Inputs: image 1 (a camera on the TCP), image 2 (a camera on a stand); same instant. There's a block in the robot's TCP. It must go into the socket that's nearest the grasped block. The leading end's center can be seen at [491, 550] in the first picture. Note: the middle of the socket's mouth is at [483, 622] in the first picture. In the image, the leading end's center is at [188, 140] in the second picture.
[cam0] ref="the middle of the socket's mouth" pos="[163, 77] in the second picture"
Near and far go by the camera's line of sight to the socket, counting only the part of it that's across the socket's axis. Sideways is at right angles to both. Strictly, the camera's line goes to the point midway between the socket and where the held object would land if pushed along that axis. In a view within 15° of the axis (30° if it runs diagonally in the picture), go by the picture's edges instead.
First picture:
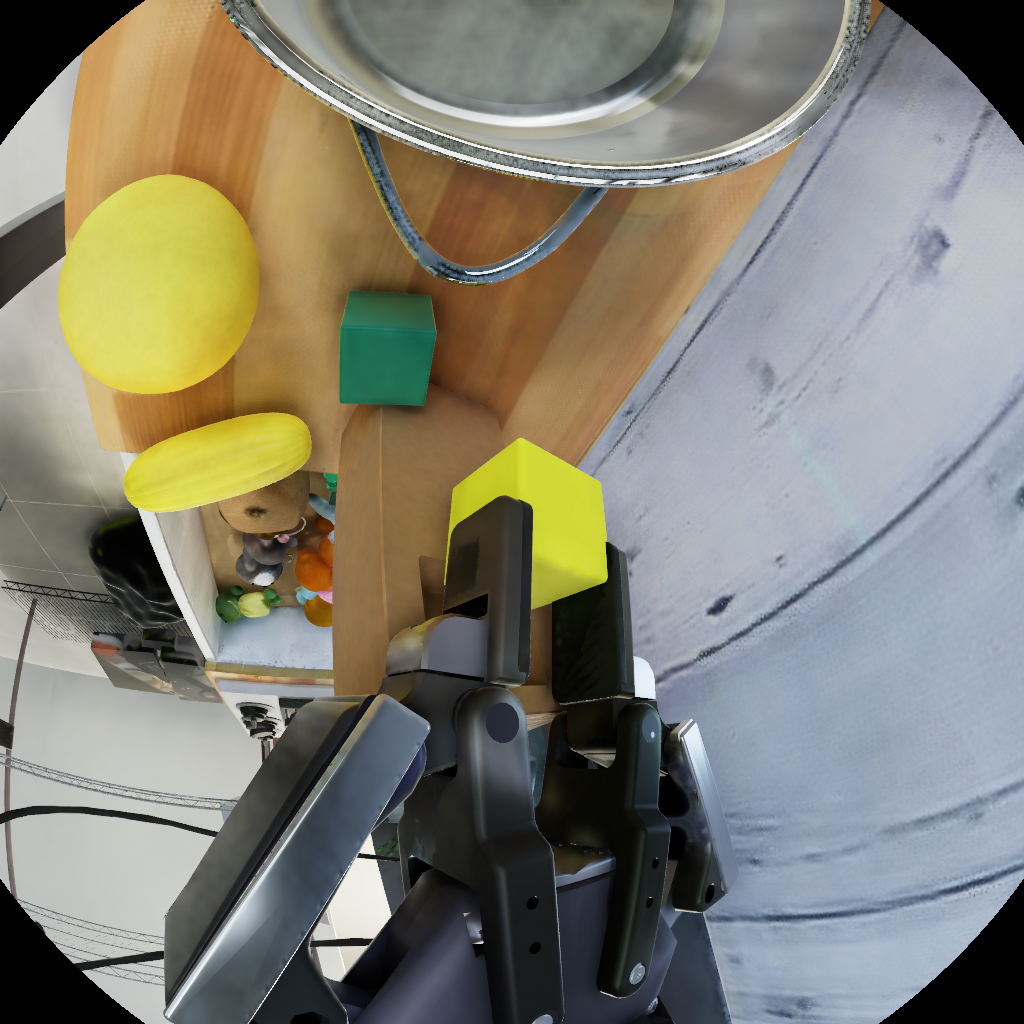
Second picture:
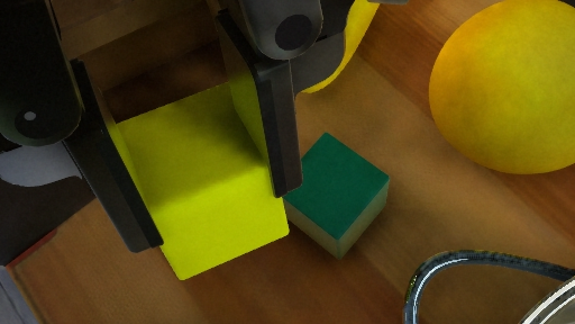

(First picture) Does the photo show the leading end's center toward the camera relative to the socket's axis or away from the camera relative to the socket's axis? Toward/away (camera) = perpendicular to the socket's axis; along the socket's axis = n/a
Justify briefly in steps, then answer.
The first picture: leading end at [491, 550], socket at [483, 622]
The second picture: leading end at [188, 140], socket at [163, 77]
Let g be the gap along the axis, d the offset away from the first picture's camera, and s the offset downward in the first picture
s ≈ -13.5 mm
In the first picture it looks 13.7 mm out along the axis: 0.69 g + 0.72 d + 0.06 s = 13.7
In the second picture it looks -1.3 mm across the axis (right is positive): -0.75 d - 0.67 s = -1.3
Solving: g = 6.6 mm, d = 13.8 mm
Answer: Away

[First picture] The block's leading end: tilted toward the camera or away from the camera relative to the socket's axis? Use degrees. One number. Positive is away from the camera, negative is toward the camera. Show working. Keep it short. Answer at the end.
If it were straight, the block would be seen about 51° from end-on
It's seen about 43° from end-on
Its rear end leans 51 - 43 = 8° toward the camera, so its leading end points away from the camera
Answer: 8

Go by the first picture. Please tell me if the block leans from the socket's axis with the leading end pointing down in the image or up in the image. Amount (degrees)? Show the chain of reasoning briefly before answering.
Leading end at [491, 550]
20 mm back along its center line: [540, 524]
If it were straight, that would be at [537, 507]
The difference has a component of 15.1 px down in the image
At about 4.03 px/mm, that's 15.1 / 4.03 = 3.7 mm
Its rear end leans asin(3.7 / 20) = 11° that way, so its leading end points up in the image
Answer: Up, 11°

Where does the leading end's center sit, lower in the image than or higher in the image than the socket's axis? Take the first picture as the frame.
Higher

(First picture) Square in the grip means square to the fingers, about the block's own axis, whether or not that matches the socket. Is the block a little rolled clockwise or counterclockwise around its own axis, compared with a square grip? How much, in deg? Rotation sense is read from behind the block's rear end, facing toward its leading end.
Counterclockwise, 1°
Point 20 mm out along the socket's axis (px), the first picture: [531, 586]
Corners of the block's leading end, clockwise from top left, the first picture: [451, 487], [530, 520], [531, 611], [442, 587]
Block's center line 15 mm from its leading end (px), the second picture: [205, 182]
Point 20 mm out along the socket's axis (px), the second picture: [195, 145]
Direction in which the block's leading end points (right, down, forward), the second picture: [-0.39, -0.69, 0.61]
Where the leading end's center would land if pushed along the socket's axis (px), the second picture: [178, 121]
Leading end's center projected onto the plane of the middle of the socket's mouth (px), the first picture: [478, 562]

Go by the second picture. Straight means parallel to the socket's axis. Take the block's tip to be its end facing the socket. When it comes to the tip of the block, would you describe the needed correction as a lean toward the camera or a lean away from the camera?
Toward

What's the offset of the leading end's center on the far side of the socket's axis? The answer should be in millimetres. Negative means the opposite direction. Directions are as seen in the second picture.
19.3

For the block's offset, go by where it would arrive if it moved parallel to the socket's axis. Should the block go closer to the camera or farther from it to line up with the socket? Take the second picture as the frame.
Closer

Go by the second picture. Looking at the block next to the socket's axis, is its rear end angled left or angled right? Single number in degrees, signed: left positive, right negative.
1
